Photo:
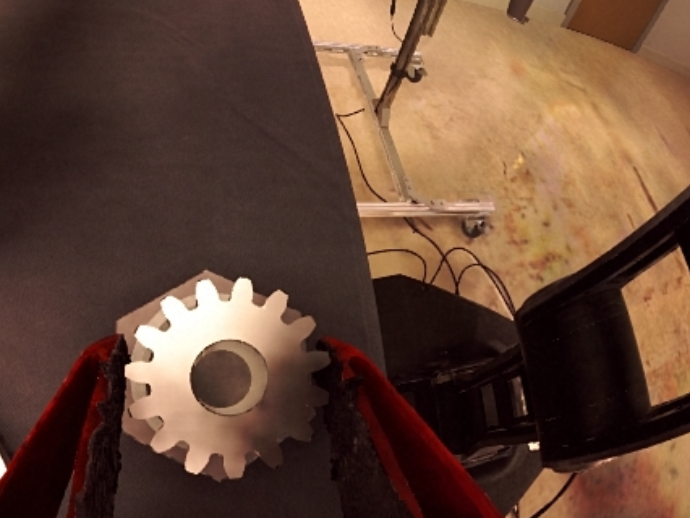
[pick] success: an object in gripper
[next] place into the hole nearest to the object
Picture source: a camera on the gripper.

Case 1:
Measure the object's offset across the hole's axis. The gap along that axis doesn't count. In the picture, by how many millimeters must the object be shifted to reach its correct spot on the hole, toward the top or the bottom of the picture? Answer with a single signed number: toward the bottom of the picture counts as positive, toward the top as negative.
-6.4 mm
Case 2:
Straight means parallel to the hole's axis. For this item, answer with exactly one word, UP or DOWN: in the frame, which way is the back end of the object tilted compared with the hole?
DOWN
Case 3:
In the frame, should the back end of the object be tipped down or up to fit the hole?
up
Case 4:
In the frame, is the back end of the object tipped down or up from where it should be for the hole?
down
